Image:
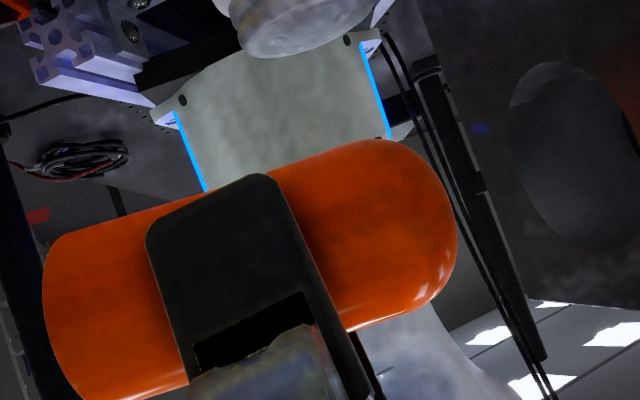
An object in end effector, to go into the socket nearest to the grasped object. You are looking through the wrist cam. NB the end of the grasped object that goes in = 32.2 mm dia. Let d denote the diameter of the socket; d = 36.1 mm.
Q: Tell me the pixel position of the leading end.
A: (448, 201)
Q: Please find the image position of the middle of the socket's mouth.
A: (567, 159)
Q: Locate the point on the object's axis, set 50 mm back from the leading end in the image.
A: (185, 292)
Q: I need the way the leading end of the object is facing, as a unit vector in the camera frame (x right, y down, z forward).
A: [0.94, -0.33, -0.07]
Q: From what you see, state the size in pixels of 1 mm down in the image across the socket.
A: 5.6
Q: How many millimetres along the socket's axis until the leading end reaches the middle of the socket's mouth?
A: 23 mm
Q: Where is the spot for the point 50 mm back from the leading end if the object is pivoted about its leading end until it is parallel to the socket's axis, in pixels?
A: (172, 304)
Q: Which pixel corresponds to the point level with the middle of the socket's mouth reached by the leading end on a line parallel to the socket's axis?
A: (558, 161)
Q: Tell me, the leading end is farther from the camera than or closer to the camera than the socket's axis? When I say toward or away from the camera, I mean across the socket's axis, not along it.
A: farther
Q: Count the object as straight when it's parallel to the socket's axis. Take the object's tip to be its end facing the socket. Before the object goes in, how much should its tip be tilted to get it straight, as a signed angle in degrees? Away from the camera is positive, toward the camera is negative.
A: +15°
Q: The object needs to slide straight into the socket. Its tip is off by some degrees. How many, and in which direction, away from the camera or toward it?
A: 15 degrees, toward the camera.
